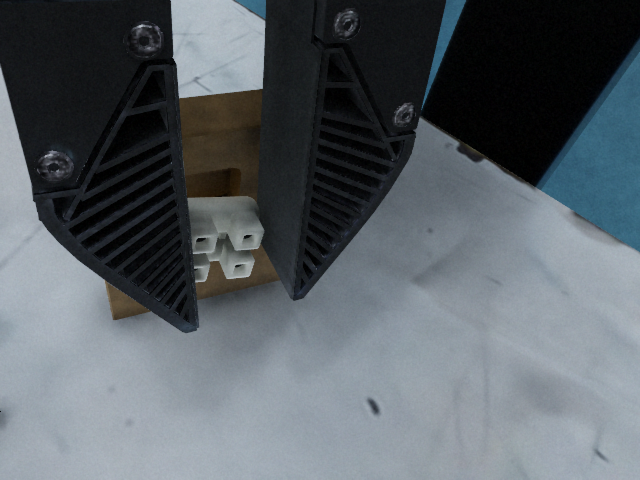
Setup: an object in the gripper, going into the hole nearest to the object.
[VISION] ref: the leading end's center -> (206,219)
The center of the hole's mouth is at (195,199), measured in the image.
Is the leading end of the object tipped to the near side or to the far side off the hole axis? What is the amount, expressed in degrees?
7° to the far side
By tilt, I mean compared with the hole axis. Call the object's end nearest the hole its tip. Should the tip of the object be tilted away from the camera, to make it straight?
No
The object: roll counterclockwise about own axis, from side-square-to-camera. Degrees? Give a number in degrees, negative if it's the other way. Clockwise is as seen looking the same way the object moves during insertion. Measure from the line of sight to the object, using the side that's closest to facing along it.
-27
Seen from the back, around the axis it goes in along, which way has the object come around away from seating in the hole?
Clockwise
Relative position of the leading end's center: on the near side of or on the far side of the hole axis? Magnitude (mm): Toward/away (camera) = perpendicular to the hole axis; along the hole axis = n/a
3 mm to the near side
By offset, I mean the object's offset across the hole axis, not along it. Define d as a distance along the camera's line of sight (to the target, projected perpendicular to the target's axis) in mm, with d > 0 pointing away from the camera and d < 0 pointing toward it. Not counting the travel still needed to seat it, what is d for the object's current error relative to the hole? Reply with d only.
-3
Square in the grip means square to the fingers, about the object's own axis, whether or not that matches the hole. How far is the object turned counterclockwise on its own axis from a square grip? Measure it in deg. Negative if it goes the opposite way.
-11
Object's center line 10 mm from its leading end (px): (218,246)
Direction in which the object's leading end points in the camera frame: [-0.41, -0.68, 0.61]
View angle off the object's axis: 46°
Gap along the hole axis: 10 mm
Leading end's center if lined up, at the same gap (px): (205,227)
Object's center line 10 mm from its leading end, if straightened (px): (217,249)
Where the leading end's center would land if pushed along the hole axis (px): (196,191)
